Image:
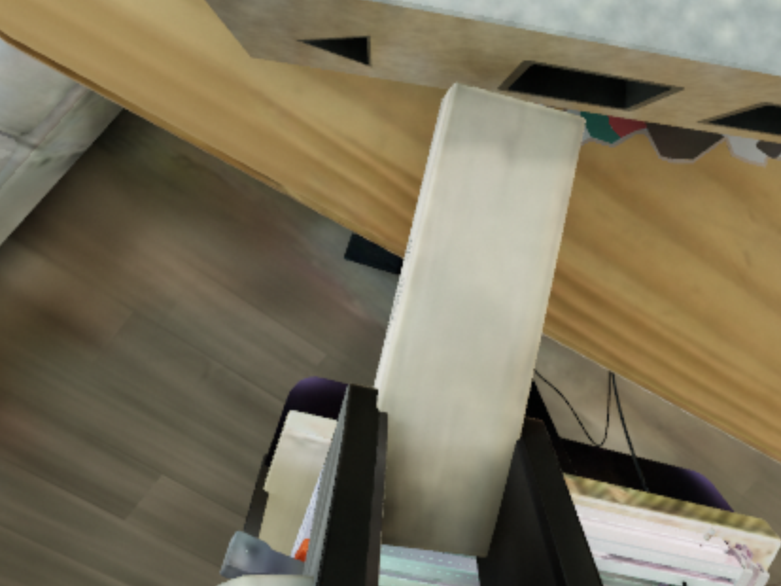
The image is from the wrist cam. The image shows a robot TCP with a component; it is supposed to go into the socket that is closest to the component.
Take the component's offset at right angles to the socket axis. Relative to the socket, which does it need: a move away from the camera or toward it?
away
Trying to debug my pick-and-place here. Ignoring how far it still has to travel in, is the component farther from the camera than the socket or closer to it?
Closer
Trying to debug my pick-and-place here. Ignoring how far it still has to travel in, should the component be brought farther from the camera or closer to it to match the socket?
Farther
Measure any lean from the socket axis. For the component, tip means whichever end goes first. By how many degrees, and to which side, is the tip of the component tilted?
7° to the right
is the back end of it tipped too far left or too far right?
left
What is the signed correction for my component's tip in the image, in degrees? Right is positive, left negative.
-7°
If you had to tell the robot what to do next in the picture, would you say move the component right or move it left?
I'd say move it right.
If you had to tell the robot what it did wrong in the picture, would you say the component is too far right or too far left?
I'd say it's too far left.
